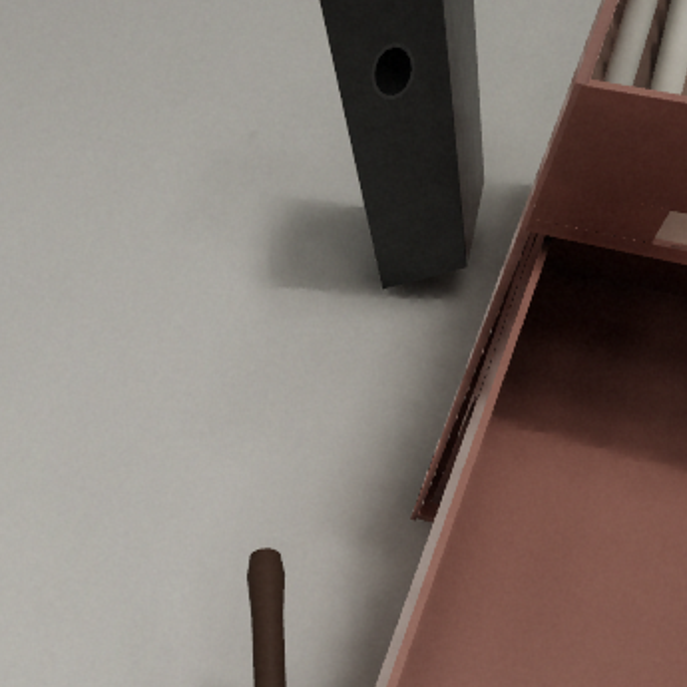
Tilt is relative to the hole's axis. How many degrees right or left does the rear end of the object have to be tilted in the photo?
15° left.

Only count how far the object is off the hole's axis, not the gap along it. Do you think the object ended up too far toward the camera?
Yes
